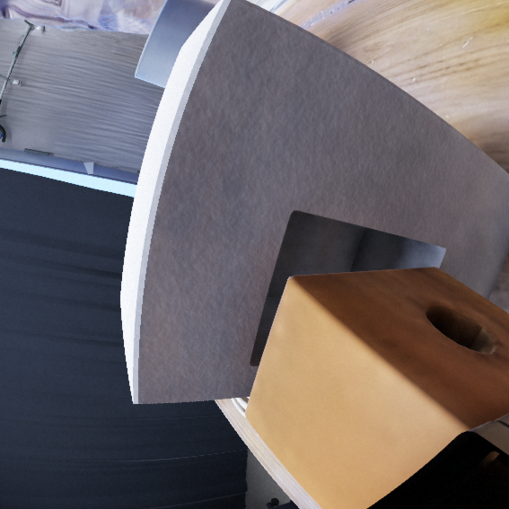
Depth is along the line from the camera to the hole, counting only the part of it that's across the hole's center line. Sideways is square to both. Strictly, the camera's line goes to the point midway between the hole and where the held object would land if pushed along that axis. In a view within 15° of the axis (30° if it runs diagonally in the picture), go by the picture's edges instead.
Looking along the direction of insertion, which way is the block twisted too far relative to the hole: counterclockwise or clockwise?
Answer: counterclockwise
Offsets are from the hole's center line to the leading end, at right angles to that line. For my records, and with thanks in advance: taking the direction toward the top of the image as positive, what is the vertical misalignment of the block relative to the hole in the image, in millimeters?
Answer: -7.8 mm
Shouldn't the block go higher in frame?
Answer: Yes
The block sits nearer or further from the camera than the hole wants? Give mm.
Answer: Nearer, 7.0 mm.
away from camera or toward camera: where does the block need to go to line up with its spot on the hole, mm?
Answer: away from camera, 7.0 mm
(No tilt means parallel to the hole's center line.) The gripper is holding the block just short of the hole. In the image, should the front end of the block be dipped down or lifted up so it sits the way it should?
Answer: down
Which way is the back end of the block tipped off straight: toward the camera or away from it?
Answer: The back end is tipped away from the camera.
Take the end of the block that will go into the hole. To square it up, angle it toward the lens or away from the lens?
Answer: Away from the lens
